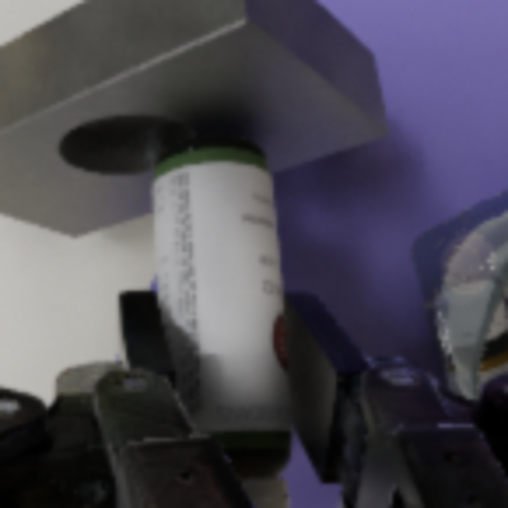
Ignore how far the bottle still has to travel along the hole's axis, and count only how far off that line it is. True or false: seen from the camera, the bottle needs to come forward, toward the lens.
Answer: True
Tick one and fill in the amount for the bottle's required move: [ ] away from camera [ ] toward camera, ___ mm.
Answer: Toward camera, 2.9 mm
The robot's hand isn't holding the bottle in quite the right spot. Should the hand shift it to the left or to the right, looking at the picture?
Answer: It should shift it to the left.
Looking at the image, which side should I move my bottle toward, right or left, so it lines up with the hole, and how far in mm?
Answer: Left, 16.4 mm
